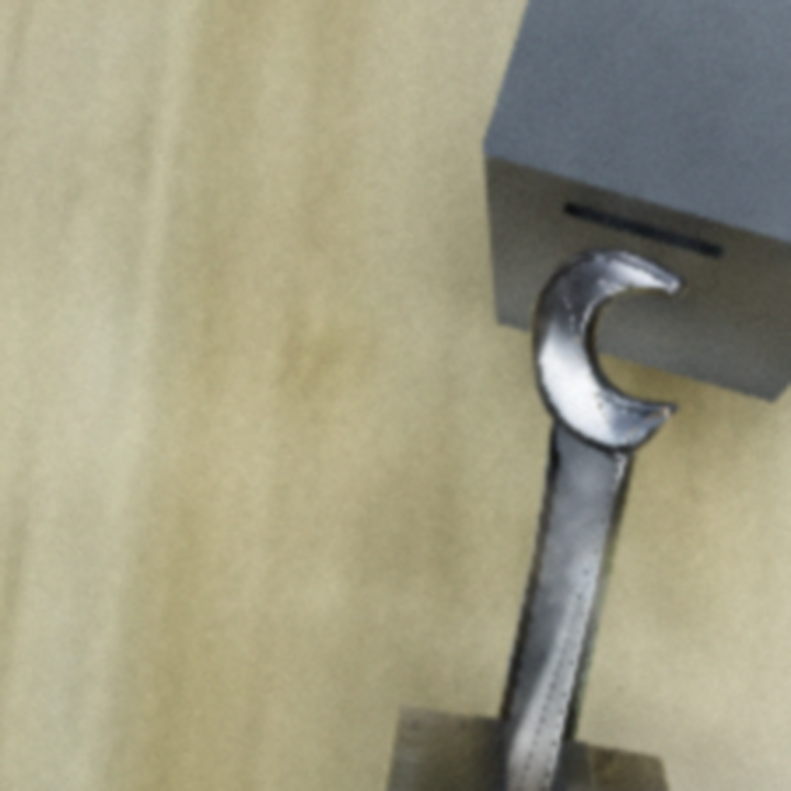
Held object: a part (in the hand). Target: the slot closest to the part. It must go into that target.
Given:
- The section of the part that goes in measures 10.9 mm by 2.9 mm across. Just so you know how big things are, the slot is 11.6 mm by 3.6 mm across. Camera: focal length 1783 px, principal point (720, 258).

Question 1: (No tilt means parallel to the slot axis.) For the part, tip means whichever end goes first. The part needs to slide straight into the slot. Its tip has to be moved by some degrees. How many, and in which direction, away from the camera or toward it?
15 degrees, away from the camera.
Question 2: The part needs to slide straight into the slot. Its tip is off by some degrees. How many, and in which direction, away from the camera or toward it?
15 degrees, toward the camera.
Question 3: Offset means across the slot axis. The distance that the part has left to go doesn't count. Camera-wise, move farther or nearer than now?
Farther
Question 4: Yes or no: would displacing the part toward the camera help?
No
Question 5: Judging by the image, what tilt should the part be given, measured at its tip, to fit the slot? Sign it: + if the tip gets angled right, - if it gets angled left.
4°
